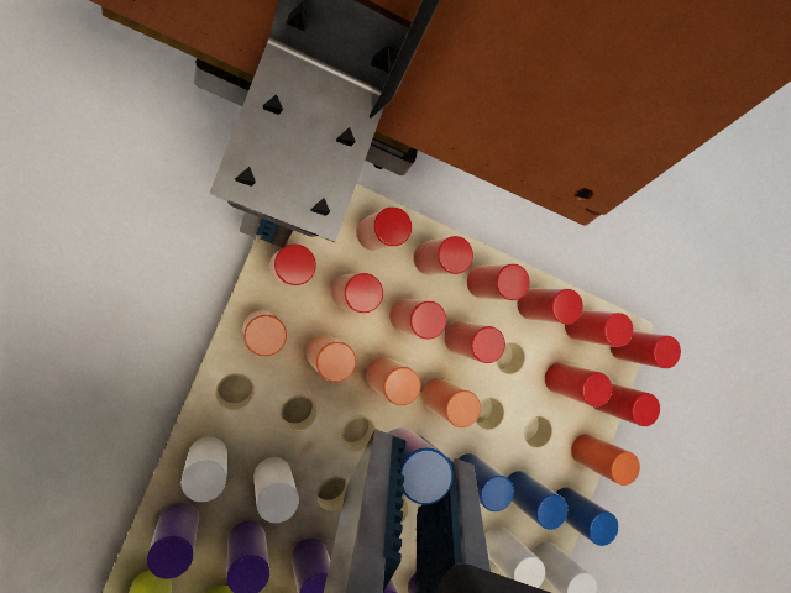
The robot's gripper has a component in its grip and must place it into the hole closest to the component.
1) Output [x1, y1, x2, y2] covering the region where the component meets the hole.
[310, 330, 500, 520]
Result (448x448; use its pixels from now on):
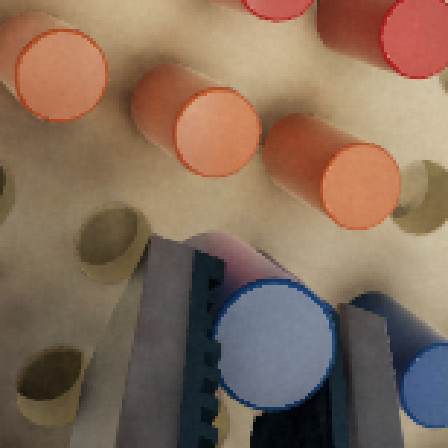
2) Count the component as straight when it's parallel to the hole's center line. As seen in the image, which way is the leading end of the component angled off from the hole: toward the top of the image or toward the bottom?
bottom
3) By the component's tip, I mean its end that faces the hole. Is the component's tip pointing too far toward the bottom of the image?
Yes
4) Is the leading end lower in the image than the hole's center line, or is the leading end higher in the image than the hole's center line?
higher
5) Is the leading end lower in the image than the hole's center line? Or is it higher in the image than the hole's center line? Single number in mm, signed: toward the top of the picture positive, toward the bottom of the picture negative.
7.2
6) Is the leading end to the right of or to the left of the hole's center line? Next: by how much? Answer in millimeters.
right, 3.2 mm
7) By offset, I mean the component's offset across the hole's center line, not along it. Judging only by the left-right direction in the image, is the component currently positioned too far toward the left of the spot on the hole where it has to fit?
No
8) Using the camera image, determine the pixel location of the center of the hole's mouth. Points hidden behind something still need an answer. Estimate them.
(114, 244)
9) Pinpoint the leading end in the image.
(211, 282)
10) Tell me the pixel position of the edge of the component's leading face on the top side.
(210, 230)
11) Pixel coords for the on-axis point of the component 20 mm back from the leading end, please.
(238, 310)
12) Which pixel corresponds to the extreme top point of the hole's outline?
(114, 204)
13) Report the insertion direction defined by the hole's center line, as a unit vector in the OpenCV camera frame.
[-0.28, -0.03, 0.96]
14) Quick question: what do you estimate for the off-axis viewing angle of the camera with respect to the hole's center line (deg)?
20 deg
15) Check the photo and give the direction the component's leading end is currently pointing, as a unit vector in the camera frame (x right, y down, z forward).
[-0.16, 0.10, 0.98]
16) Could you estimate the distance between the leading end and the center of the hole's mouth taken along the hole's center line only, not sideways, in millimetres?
48.5 mm
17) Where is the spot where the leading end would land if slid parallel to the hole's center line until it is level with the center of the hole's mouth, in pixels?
(132, 201)
